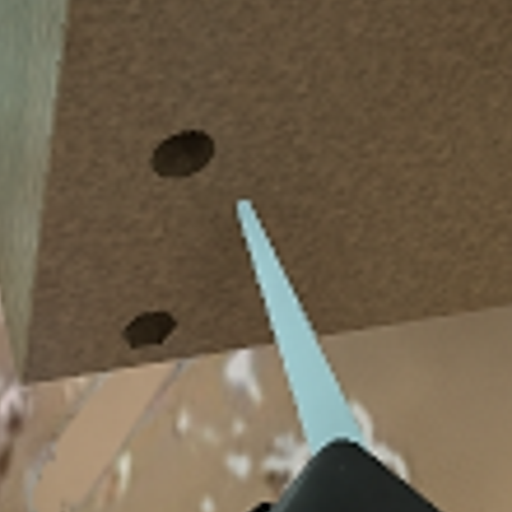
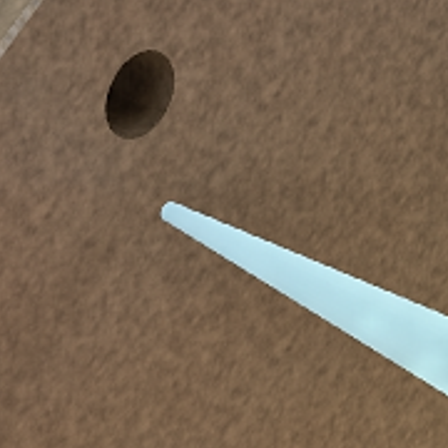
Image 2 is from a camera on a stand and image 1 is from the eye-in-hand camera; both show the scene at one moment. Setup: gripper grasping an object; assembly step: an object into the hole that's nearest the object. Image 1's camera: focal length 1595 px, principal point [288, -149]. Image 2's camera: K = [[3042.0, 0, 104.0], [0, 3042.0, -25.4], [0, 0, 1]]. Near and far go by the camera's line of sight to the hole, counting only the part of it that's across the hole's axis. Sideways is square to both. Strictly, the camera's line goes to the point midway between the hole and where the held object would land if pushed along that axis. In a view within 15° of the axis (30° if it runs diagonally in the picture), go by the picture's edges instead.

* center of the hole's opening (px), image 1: [183, 155]
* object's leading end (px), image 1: [243, 204]
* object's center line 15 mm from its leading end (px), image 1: [289, 324]
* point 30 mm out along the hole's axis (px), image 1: [275, 409]
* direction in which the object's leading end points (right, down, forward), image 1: [-0.31, -0.58, 0.75]
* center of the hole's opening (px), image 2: [140, 94]
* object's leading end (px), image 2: [168, 210]
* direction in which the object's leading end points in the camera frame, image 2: [-0.67, -0.30, 0.68]
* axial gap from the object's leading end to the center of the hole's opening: 3.0 mm
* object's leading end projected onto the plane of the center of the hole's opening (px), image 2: [139, 196]
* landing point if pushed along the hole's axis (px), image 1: [234, 183]

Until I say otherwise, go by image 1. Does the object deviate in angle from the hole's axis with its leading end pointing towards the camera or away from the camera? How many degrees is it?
0°

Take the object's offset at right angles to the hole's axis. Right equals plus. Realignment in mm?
-3.9 mm

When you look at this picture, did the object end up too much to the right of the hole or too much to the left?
right

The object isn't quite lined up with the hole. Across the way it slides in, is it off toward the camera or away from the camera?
away
